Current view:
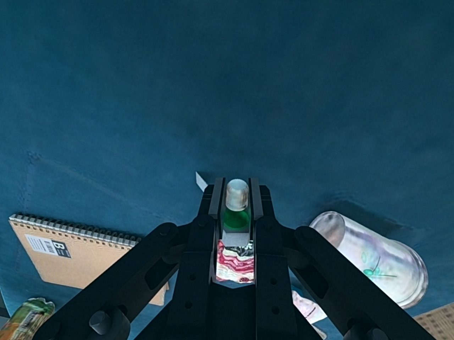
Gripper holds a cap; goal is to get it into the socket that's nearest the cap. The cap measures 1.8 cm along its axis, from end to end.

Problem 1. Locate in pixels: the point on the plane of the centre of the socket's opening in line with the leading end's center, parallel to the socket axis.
(235, 220)

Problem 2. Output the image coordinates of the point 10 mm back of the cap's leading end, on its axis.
(237, 192)

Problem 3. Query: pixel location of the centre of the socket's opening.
(236, 218)

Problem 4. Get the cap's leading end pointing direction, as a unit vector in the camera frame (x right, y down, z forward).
[-0.02, 0.83, 0.56]

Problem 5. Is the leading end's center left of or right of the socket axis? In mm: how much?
0.5 mm left

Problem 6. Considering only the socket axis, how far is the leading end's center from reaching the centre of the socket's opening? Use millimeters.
17.6 mm

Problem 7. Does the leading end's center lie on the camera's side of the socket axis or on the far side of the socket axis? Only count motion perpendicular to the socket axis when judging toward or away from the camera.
camera's side

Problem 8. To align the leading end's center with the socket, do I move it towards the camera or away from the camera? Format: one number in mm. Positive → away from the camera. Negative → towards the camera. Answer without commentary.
2.1

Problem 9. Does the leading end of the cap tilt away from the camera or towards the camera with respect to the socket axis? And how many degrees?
1° away

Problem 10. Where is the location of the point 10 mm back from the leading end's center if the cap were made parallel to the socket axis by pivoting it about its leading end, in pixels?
(237, 192)
